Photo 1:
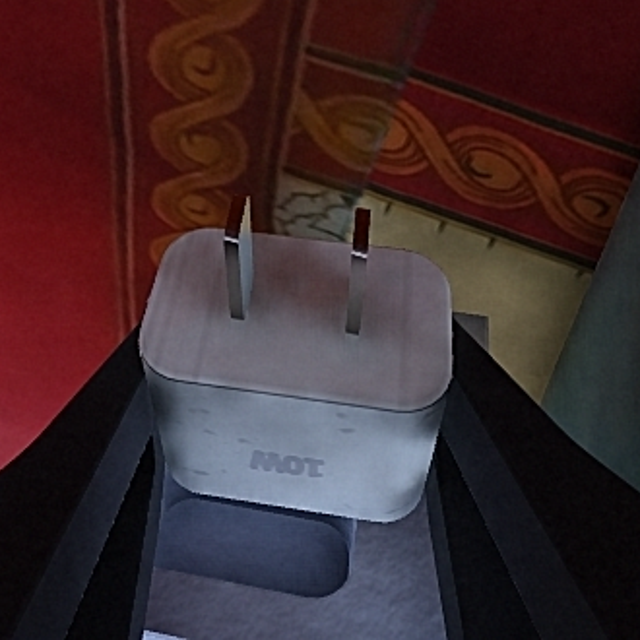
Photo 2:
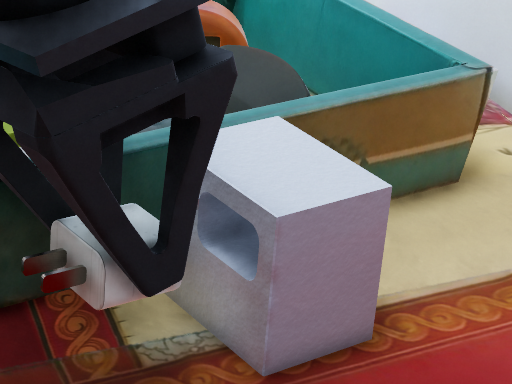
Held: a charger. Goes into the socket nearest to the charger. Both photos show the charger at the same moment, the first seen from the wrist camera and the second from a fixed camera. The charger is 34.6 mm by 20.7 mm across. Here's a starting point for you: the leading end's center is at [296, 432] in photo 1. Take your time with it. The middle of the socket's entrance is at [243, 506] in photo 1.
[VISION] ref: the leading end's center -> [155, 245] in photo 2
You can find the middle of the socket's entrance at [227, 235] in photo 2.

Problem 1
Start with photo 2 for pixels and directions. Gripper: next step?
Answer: Shift the charger 3.2 mm down in the image and 7.5 mm toward the camera. Then guide it straight in.

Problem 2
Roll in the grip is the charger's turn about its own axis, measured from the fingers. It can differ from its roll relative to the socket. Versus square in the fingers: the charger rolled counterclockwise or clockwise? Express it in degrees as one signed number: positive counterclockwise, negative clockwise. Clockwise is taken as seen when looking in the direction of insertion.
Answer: -8

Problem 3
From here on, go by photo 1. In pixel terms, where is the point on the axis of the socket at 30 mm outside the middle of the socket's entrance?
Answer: [236, 409]

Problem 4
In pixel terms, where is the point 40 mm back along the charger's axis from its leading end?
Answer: [298, 257]

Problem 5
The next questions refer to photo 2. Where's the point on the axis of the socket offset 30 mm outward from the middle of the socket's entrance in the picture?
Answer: [151, 256]

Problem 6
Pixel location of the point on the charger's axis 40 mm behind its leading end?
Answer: [49, 271]

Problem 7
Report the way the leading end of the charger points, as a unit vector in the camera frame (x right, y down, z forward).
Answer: [0.80, -0.19, 0.57]

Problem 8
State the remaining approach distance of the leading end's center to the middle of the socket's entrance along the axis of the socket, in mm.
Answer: 23.4 mm

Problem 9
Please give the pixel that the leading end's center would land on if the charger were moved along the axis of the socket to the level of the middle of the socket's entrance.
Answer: [213, 229]

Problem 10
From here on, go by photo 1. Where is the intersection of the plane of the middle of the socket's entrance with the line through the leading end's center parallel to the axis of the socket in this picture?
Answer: [294, 505]
